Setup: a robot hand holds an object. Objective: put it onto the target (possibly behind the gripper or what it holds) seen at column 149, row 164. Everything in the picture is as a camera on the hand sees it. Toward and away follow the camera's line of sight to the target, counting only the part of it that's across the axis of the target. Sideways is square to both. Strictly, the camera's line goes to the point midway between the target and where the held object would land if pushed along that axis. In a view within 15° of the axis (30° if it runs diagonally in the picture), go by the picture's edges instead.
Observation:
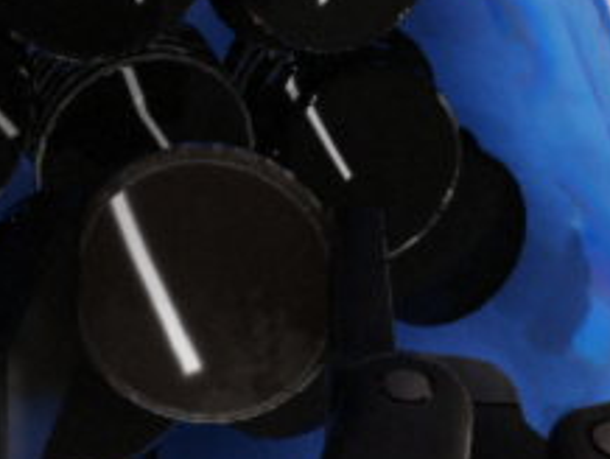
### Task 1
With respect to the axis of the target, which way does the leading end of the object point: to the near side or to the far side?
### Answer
Far side
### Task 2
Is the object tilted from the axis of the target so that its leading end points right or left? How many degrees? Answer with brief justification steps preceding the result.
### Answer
Leading end at (206, 276)
10 mm back along its center line: (196, 316)
If it were straight, that would be at (227, 321)
The difference has a component of 26.2 px left
At about 8.39 px/mm, that's 26.2 / 8.39 = 3.1 mm
Its back end leans asin(3.1 / 10) = 18° that way, so its leading end points right
Answer: Right, 18 degrees
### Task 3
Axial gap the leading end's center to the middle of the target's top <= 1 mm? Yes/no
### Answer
No
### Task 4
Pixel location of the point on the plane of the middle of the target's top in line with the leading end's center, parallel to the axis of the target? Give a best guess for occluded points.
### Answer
(149, 154)
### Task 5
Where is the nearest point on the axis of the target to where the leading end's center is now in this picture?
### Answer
(207, 288)
